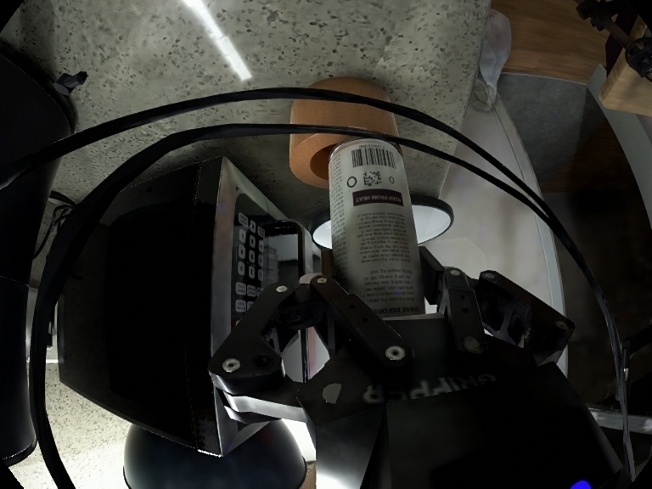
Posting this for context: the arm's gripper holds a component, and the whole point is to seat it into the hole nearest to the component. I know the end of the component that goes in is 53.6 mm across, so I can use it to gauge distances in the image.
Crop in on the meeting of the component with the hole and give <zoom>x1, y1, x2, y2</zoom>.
<zoom>260, 60, 530, 330</zoom>
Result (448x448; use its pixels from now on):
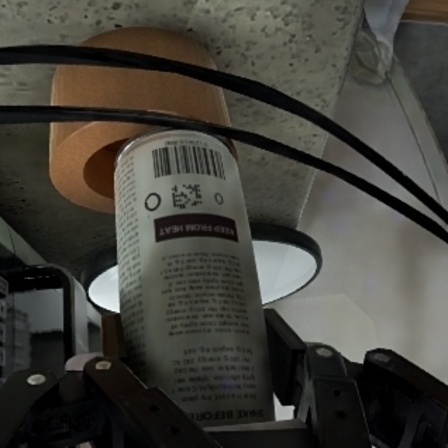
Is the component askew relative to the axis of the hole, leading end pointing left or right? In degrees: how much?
0°
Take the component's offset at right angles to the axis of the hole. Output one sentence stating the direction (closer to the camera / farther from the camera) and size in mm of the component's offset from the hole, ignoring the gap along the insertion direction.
The component is 9.8 mm closer to the camera.
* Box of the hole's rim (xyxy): [83, 135, 204, 202]
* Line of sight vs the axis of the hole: 57°
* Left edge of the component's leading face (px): (115, 168)
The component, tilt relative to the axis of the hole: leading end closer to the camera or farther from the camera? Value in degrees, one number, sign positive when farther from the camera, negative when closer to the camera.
4
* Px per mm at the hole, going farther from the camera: 1.2
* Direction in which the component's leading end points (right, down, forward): [-0.03, -0.94, 0.33]
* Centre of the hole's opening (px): (144, 172)
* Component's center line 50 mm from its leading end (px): (186, 264)
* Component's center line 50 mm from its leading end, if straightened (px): (187, 267)
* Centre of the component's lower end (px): (174, 162)
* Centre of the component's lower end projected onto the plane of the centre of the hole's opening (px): (173, 157)
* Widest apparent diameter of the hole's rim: 122 px
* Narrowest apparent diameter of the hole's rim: 66 px
